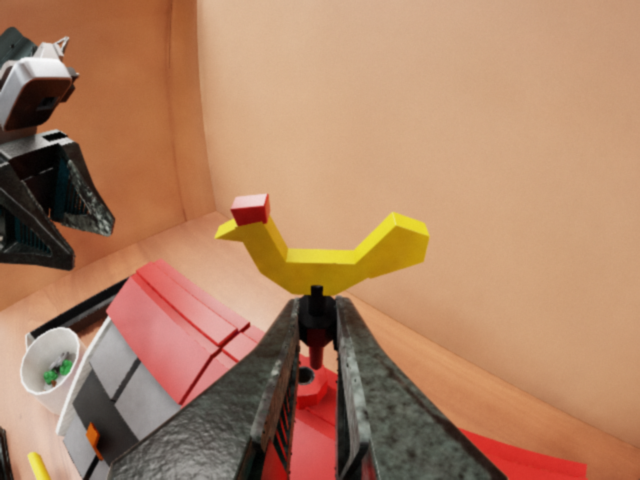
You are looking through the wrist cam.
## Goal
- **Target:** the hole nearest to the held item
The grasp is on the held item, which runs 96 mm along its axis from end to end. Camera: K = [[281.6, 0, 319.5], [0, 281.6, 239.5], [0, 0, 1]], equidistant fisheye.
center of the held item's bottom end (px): (316, 368)
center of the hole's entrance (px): (303, 375)
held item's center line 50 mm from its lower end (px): (316, 315)
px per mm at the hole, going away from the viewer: 1.7
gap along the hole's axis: 4 mm
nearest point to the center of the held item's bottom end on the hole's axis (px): (303, 371)
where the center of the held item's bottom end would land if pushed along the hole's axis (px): (316, 371)
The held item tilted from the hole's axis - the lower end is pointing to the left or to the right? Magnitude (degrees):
0°
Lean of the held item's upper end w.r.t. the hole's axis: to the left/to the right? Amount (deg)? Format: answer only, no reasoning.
0°
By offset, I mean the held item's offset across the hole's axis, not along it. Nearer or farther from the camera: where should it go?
nearer
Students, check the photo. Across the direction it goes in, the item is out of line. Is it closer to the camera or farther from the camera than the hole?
Farther
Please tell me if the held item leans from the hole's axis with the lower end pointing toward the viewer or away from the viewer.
away
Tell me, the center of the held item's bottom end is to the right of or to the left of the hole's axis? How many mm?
right, 6 mm
